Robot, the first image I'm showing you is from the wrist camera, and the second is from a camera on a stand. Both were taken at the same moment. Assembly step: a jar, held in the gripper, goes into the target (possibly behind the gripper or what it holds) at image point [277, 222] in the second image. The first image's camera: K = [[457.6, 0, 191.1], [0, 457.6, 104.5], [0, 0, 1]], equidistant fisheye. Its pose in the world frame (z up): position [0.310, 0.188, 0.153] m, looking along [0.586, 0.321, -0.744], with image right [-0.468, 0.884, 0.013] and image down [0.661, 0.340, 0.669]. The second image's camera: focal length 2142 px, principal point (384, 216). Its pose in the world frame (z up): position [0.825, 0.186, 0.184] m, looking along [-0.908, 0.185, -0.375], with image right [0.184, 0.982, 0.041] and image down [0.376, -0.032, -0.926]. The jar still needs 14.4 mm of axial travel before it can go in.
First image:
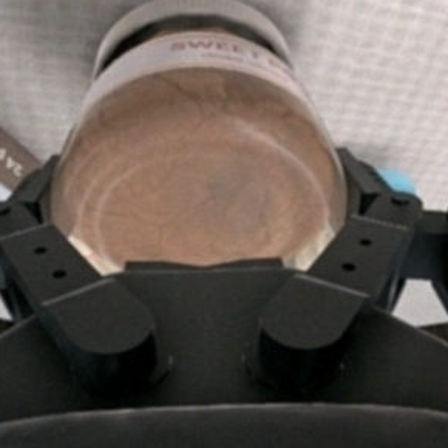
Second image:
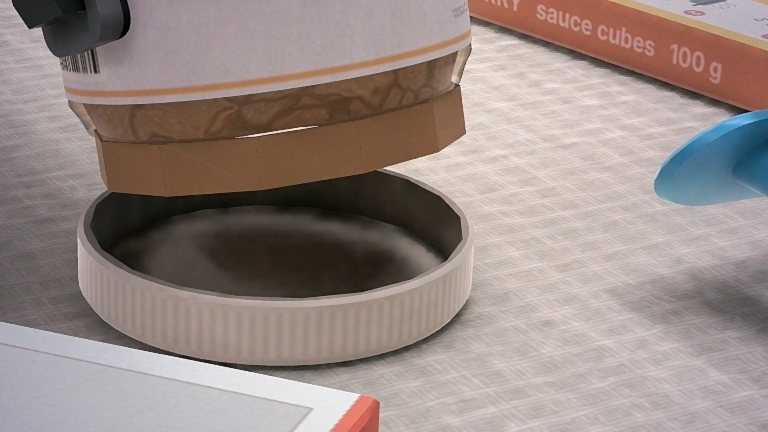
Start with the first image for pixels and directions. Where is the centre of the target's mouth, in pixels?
(193, 98)
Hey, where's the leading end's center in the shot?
(197, 122)
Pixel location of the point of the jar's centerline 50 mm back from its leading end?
(198, 208)
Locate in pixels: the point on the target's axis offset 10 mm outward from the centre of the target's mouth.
(194, 115)
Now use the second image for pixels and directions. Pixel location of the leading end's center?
(282, 155)
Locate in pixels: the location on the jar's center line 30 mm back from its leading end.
(262, 11)
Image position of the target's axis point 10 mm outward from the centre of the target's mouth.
(278, 177)
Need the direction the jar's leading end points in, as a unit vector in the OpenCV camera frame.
[0.13, 0.97, 0.19]
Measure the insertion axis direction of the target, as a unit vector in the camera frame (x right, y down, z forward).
[-0.04, 0.93, 0.37]
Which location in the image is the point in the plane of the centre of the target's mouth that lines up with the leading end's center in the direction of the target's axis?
(280, 220)
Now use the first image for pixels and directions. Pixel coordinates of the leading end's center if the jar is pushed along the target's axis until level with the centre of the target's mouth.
(196, 97)
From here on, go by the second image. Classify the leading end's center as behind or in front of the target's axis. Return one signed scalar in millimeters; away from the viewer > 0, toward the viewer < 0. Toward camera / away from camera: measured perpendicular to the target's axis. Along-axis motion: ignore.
+1
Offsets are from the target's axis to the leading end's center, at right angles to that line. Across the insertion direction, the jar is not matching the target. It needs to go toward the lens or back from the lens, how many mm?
Toward the lens, 1 mm.
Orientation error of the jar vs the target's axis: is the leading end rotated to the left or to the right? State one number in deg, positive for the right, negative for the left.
+9
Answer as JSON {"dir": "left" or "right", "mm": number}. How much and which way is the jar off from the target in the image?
{"dir": "right", "mm": 1}
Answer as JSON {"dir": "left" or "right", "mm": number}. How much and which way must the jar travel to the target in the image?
{"dir": "left", "mm": 1}
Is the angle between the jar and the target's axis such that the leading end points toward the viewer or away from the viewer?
toward
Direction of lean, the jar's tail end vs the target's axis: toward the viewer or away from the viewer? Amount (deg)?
away, 11 degrees
